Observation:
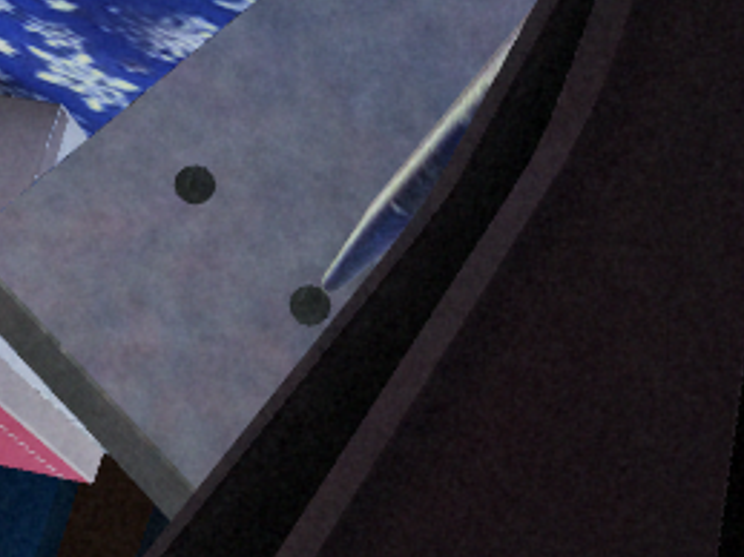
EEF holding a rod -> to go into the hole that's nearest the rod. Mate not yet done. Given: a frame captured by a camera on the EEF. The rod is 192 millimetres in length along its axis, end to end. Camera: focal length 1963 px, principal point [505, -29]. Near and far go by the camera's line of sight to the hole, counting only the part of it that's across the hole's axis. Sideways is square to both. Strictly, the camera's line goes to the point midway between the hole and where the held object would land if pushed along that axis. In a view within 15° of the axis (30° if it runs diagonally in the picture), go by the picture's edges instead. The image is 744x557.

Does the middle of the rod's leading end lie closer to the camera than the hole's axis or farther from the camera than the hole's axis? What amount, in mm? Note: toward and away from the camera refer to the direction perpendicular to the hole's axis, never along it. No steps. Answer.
closer, 3 mm
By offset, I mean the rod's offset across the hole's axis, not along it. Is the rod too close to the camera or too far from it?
Too close
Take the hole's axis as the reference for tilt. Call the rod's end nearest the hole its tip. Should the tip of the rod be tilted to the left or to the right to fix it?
The tip should be tilted to the right.
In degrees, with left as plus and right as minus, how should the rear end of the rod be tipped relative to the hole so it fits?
+3°
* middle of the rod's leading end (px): [329, 286]
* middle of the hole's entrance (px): [310, 305]
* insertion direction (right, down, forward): [-0.23, 0.40, 0.89]
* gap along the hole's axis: 20 mm
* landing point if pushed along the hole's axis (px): [304, 327]
